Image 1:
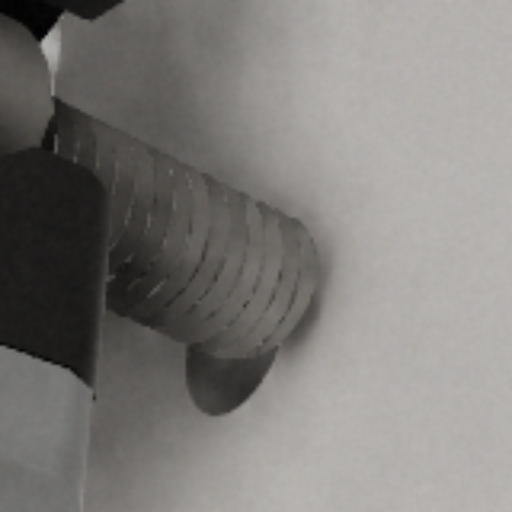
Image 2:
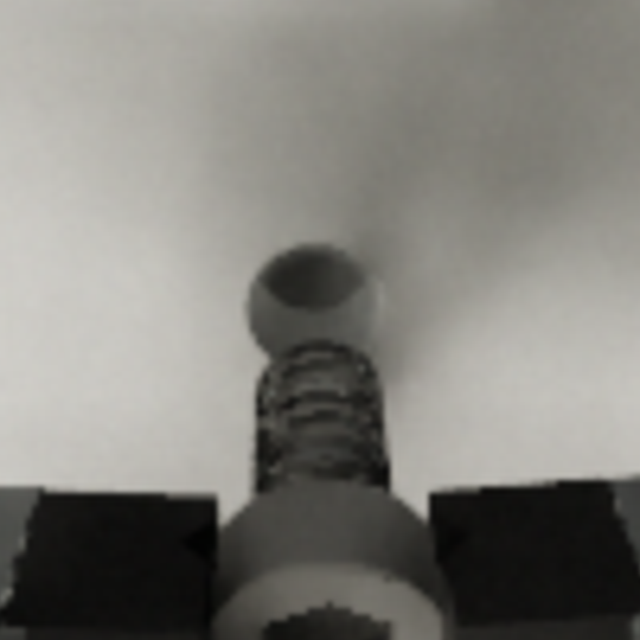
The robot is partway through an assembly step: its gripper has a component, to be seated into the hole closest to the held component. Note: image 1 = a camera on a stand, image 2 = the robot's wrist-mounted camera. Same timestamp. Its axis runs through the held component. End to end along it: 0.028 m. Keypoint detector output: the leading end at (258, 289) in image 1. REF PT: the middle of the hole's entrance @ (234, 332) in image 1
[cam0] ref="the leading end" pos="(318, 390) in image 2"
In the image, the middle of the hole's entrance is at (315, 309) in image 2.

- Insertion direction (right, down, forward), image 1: [0.69, 0.35, 0.64]
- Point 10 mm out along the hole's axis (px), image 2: (316, 358)
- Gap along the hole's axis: 2.2 mm
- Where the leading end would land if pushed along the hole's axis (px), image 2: (317, 379)
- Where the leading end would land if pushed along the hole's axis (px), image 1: (292, 300)
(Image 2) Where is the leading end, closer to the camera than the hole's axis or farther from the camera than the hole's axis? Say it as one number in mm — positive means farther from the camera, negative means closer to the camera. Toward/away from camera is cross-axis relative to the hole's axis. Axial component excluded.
5.1
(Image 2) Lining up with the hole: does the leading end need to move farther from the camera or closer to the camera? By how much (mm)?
5.1 mm closer
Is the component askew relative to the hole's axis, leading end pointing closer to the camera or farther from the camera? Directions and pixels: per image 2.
Closer
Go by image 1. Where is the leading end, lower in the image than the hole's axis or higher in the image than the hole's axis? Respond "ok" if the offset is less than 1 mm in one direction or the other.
Higher
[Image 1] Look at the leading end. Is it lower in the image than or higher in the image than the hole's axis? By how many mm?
2.5 mm higher
